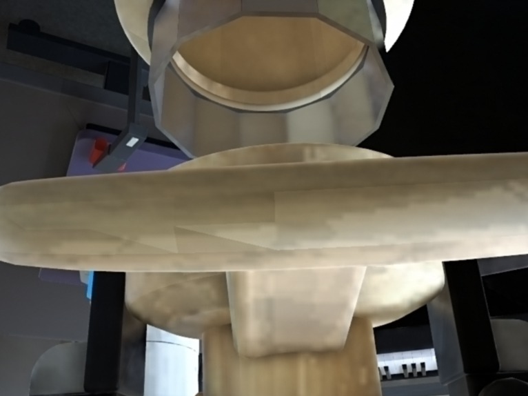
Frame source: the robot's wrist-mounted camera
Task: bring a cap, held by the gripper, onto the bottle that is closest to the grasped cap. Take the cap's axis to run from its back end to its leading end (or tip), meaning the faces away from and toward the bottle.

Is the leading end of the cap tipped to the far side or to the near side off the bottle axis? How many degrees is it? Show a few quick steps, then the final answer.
If it were straight, the cap would be seen about 60° from end-on
It's seen about 69° from end-on
Its back end leans 69 - 60 = 9° to the far side, so its leading end points to the near side
=> near side, 9 deg
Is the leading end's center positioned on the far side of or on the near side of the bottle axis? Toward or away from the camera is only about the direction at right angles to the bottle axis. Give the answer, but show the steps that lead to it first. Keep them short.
Leading end at [277, 209], bottle at [270, 107]
Gap along the axis ≈ 28.7 mm
Pushed straight on, it lands at [272, 117]
Its miss has a component of 10.8 px to the far side
Scale that way ≈ 2.46 px/mm
Offset = 10.8 / 2.46 = 4.4 mm
=> far side
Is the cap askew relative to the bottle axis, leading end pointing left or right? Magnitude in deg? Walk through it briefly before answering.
Leading end at [277, 209]
30 mm back along its center line: [287, 336]
If it were straight, that would be at [284, 331]
The difference has a component of 2.8 px right
At about 4.6 px/mm, that's 2.8 / 4.6 = 0.6 mm
Its back end leans asin(0.6 / 30) = 1° that way, so its leading end points left
=> left, 1 deg
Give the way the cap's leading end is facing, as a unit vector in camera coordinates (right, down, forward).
[-0.06, -0.92, 0.38]
